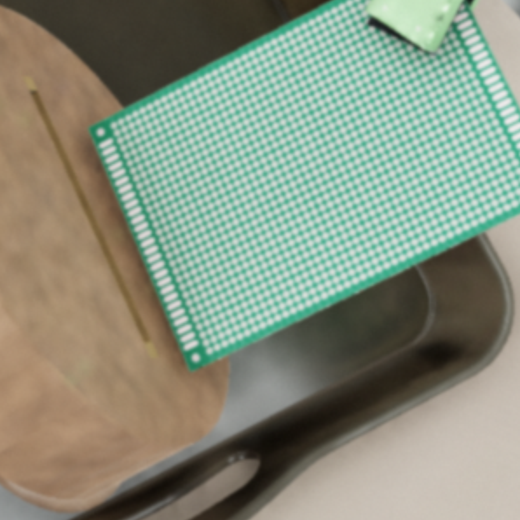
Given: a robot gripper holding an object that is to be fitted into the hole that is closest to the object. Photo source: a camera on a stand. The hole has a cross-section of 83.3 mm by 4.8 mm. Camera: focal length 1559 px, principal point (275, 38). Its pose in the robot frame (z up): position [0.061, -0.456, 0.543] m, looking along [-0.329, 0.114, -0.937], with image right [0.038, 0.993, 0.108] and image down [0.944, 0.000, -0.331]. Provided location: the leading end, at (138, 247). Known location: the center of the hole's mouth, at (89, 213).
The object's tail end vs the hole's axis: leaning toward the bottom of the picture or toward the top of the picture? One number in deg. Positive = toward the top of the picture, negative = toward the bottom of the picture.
-3

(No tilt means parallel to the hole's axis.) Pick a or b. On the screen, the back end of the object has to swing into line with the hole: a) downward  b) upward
b

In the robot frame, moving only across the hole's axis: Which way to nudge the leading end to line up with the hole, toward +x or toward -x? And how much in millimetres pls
-x, 10 mm

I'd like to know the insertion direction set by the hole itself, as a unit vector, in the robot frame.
[0.35, -0.79, -0.50]

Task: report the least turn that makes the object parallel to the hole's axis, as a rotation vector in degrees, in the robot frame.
[5, 1, 2]

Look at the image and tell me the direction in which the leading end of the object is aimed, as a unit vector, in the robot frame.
[0.34, -0.85, -0.42]

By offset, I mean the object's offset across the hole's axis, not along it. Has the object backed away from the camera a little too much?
Yes

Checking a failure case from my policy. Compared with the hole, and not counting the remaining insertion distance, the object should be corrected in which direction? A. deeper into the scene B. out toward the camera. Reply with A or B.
B

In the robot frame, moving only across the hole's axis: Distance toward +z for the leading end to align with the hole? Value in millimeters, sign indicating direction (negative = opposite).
+12

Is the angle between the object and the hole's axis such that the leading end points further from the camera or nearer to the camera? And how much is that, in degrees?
nearer, 5 degrees

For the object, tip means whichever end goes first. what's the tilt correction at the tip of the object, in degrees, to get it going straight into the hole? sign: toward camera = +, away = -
-5°

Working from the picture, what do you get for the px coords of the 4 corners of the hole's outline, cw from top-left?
(29, 89), (37, 90), (151, 341), (144, 343)

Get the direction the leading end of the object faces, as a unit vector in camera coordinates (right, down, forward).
[-0.87, 0.45, 0.18]

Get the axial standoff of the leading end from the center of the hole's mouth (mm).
4 mm

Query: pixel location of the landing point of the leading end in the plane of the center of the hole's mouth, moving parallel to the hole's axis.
(128, 253)

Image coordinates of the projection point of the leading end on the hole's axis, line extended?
(99, 207)

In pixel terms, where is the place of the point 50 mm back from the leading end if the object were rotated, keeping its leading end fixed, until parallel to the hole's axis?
(276, 167)

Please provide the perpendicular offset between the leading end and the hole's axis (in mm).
19 mm
